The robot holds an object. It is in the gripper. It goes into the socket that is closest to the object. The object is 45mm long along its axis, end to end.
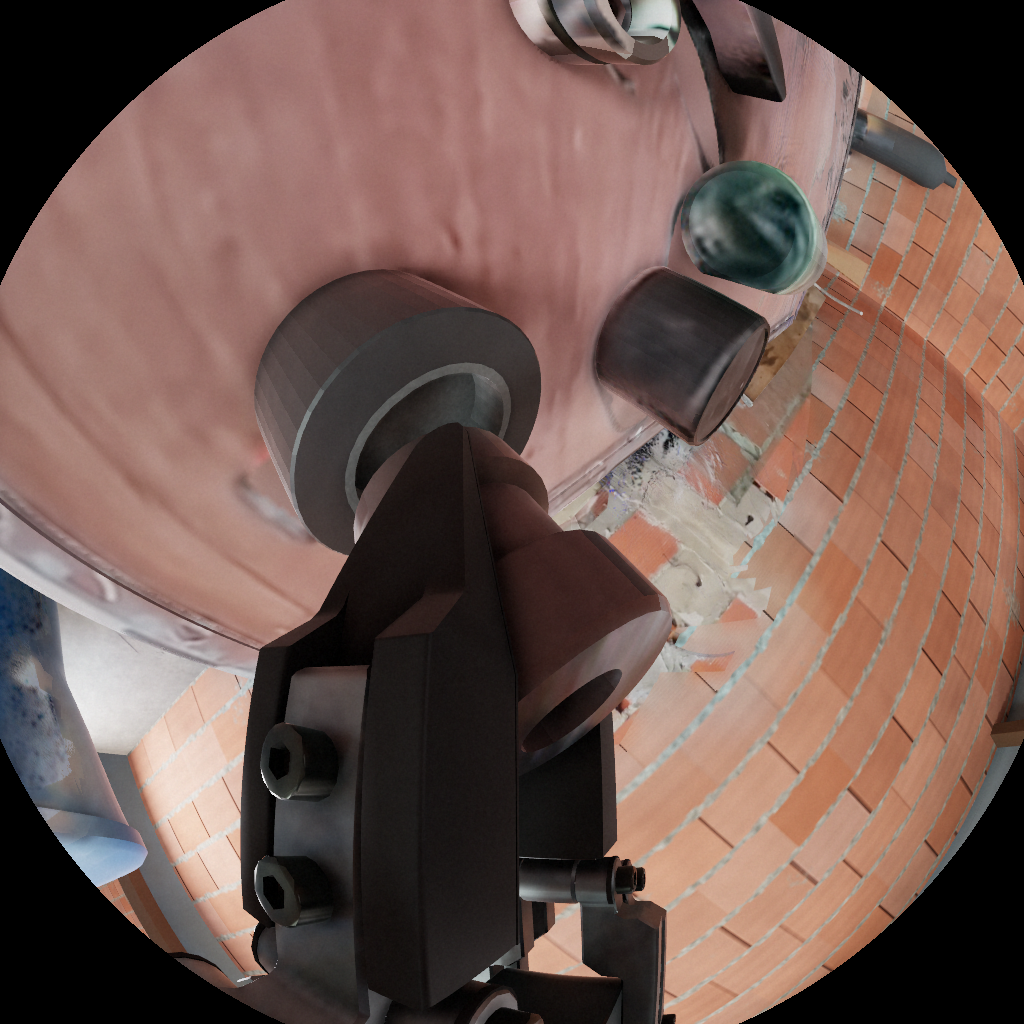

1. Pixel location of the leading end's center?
(438,508)
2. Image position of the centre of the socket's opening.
(434,451)
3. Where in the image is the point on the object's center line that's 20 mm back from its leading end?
(492,573)
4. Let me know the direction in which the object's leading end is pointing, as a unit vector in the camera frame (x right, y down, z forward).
[-0.54, -0.51, 0.67]
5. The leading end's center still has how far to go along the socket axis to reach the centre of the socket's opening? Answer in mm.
10.8 mm
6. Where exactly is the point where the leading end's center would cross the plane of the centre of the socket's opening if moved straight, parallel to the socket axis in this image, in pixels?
(409,475)
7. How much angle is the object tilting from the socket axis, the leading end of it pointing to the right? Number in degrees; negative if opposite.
1
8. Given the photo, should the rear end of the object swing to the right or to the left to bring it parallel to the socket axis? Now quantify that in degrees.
1° right
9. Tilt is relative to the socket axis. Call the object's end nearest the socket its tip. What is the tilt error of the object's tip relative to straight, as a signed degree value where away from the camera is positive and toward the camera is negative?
+17°
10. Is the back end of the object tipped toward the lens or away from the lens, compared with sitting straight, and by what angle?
Toward the lens, 17°
